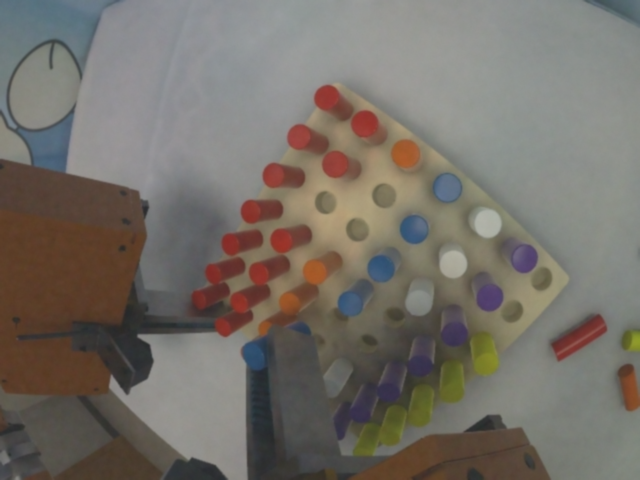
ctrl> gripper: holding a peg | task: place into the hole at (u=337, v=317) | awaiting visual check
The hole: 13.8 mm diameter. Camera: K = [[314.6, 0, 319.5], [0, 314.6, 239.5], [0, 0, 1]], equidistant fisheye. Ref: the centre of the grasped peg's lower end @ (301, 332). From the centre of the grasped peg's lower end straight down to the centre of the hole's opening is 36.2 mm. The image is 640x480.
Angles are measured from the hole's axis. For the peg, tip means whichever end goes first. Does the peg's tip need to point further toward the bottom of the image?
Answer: No

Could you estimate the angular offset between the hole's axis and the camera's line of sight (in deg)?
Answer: 28.4

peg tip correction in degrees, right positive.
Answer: -9.4

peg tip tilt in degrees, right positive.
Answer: 9.4

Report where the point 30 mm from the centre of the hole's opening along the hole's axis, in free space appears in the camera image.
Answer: (321, 336)

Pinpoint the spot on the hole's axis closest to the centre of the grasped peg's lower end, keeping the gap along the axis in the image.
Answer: (317, 340)

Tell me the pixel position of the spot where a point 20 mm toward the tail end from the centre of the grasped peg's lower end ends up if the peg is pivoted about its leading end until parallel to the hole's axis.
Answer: (284, 347)

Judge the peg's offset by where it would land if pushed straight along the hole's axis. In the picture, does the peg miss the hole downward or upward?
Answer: It misses upward in the picture.

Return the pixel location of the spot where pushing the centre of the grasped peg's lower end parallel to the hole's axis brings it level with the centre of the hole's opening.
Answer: (324, 311)

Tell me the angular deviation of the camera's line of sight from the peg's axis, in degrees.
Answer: 39.4

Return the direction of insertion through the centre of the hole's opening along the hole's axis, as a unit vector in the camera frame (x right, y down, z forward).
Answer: [0.37, -0.13, 0.92]
